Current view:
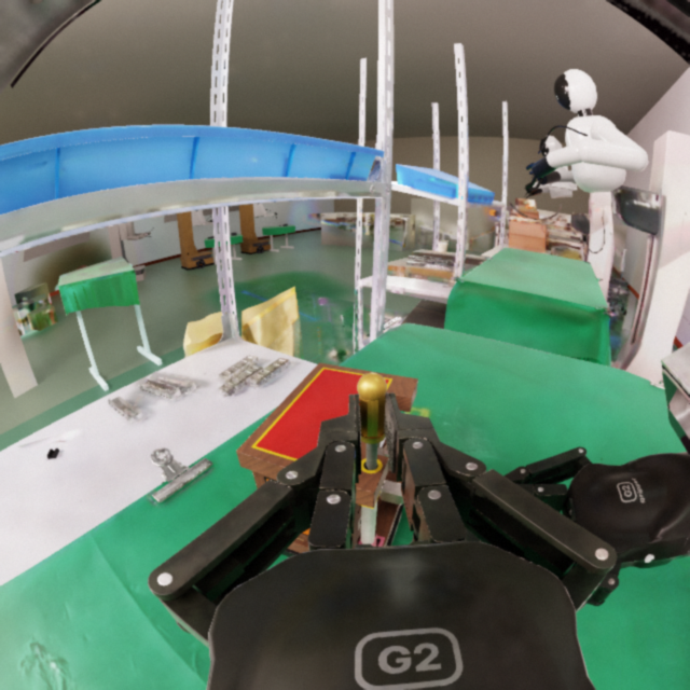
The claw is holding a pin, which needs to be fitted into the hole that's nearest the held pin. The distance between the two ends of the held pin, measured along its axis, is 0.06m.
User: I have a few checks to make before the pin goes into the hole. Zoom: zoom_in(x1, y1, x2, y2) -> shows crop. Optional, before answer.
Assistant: zoom_in(300, 400, 410, 510)
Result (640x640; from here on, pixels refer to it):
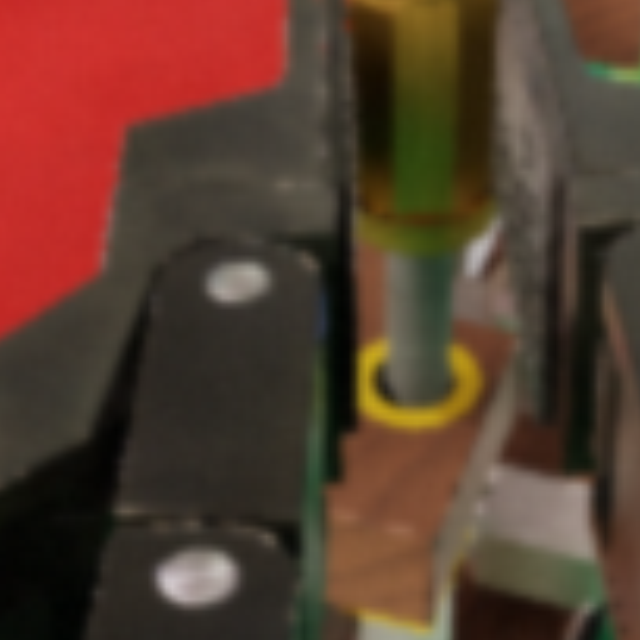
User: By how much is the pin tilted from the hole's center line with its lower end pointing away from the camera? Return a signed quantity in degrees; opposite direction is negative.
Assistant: -1
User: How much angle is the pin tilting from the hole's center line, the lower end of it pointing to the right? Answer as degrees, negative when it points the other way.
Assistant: 1
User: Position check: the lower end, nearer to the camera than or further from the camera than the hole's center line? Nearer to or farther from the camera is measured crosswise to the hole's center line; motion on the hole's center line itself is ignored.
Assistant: nearer
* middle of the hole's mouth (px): [414, 380]
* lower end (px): [417, 397]
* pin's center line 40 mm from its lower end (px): [420, 59]
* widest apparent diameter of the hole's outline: 74 px
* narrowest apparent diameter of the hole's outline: 52 px
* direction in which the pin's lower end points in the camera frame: [0.04, 0.91, 0.41]
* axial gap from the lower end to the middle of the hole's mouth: 1.9 mm
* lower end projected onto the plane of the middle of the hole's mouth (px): [417, 410]
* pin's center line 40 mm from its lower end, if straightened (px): [431, 62]
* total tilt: 1°
